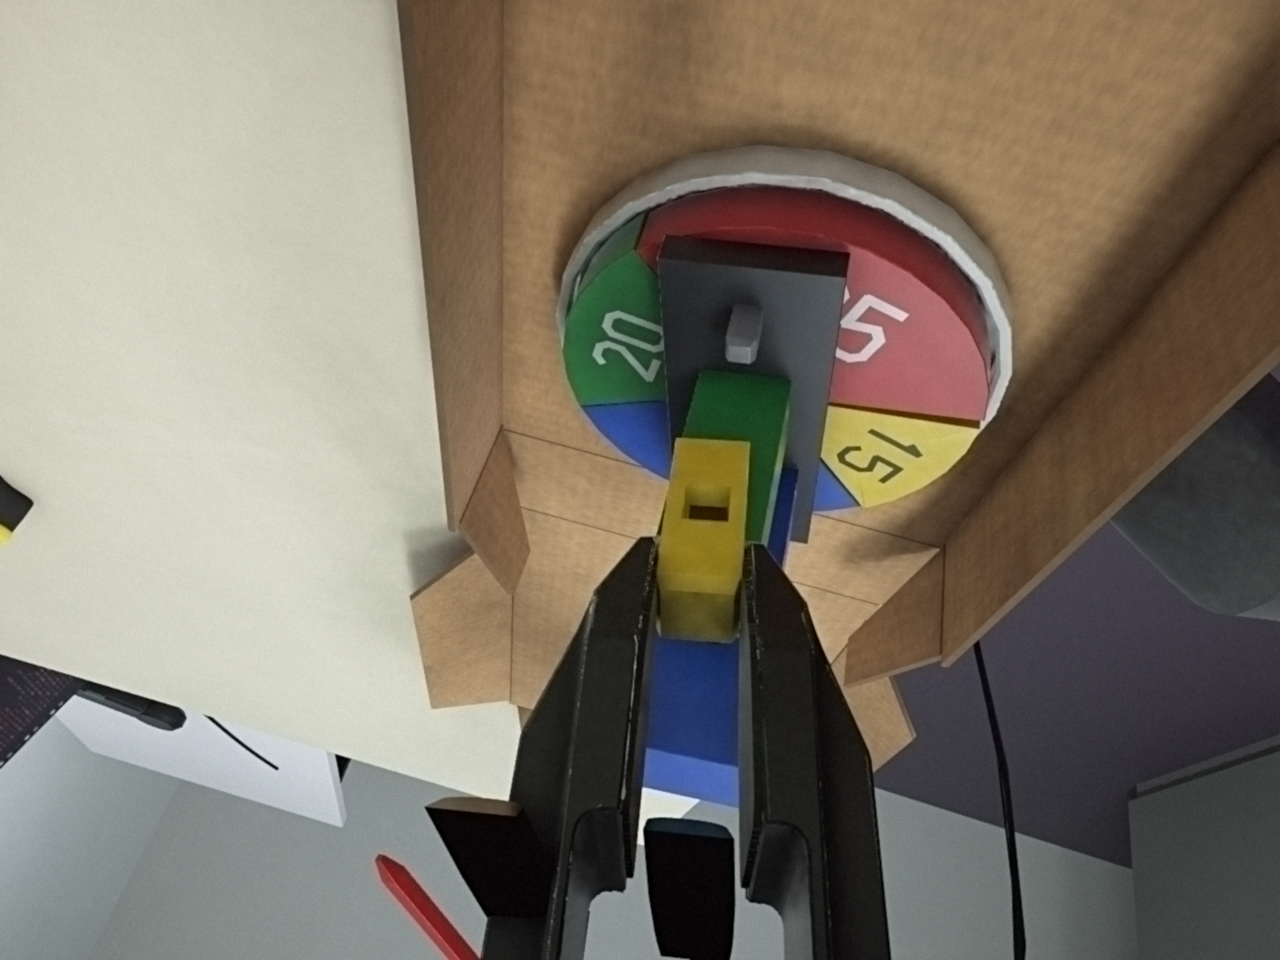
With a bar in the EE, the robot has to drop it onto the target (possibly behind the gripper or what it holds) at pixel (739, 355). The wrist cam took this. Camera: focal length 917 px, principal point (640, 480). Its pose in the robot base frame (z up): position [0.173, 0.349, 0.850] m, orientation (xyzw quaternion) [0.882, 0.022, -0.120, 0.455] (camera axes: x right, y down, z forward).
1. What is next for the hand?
Swing the bar's back end 4.8° left and 15.2° away from the camera, pivoting on its leading end. Shift the bar 0.5 mm away from the camera. Then slide it straight on.
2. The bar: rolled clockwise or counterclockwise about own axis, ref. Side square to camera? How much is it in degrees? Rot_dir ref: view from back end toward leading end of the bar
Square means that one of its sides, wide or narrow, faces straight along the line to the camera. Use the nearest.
3.0° counterclockwise
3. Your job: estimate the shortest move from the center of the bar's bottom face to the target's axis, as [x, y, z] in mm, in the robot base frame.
[0.0, -0.5, 0.0]
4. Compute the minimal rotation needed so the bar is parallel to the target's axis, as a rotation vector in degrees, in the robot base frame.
[14, -7, 0]
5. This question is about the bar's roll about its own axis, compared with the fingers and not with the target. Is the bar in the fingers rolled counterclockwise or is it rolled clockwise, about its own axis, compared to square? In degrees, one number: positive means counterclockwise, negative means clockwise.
1.1
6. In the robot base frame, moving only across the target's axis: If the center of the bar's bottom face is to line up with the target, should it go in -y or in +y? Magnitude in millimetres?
0.5 mm -y
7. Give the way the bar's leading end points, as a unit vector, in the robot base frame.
[-0.12, -0.25, -0.96]
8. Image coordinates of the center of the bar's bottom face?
(711, 467)
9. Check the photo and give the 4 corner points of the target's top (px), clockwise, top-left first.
(725, 344), (752, 347), (752, 366), (725, 362)
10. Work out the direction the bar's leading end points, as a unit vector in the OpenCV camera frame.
[0.12, -0.64, 0.76]
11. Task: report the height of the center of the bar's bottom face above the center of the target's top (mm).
30.8
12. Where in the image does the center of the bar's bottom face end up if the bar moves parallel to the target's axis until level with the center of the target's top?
(738, 353)
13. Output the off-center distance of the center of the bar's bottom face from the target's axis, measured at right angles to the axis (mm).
0.5
